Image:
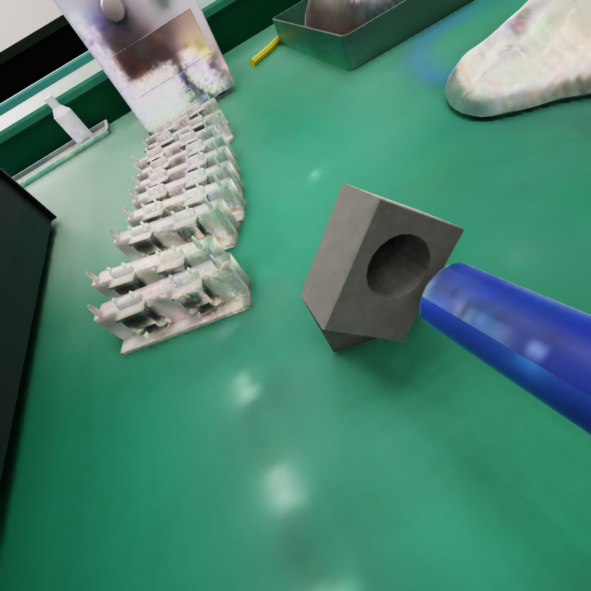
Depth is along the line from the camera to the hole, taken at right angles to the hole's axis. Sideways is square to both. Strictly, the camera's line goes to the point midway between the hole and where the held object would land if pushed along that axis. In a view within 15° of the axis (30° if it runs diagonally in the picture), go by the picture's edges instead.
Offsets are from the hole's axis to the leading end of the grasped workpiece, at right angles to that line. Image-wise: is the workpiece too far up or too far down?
Too far up

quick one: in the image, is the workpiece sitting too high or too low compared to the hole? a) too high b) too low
a

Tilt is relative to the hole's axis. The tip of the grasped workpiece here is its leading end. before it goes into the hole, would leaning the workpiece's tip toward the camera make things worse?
yes

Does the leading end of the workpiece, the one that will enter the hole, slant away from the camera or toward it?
toward

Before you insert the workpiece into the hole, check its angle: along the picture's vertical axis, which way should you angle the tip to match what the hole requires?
Up

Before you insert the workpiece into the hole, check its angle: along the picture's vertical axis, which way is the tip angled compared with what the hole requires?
Down

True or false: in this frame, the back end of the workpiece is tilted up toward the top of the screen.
True

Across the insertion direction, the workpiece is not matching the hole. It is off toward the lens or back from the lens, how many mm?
Toward the lens, 1.6 mm.

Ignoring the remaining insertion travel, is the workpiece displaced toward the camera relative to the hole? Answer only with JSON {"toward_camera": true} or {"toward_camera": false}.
{"toward_camera": true}
